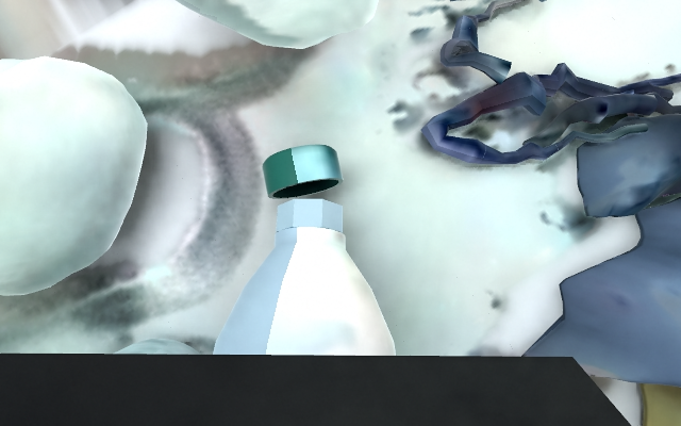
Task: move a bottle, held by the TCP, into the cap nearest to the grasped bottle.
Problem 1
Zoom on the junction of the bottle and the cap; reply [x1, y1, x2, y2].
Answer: [160, 136, 450, 426]
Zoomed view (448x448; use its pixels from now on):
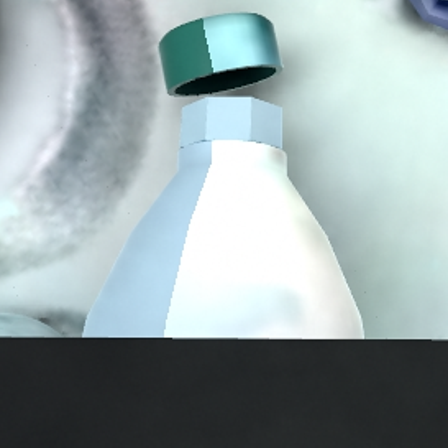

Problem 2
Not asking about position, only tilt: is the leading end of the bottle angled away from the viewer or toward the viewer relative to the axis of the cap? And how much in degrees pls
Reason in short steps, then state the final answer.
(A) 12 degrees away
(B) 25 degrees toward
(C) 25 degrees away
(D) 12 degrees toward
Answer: If it were straight, the bottle would be seen about 83° from end-on
It's seen about 71° from end-on
Its rear end leans 83 - 71 = 12° toward the viewer, so its leading end points away from the viewer
Answer: A

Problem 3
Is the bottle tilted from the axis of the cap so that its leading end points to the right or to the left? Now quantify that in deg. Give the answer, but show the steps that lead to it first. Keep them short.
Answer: Leading end at [233, 114]
50 mm back along its center line: [227, 307]
If it were straight, that would be at [273, 295]
The difference has a component of 46.1 px to the left
At about 3.92 px/mm, that's 46.1 / 3.92 = 11.8 mm
Its rear end leans asin(11.8 / 50) = 14° that way, so its leading end points to the right
Answer: Right, 14 degrees

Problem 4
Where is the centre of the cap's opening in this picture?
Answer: [226, 81]

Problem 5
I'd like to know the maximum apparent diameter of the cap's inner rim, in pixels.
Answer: 104 px

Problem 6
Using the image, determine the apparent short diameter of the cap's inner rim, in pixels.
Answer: 19 px

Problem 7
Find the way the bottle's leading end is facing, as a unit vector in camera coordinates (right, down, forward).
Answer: [0.00, -0.95, 0.32]

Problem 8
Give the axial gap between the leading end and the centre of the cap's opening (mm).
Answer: 10.3 mm

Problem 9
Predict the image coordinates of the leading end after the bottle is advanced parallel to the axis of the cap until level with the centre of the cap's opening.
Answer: [226, 78]
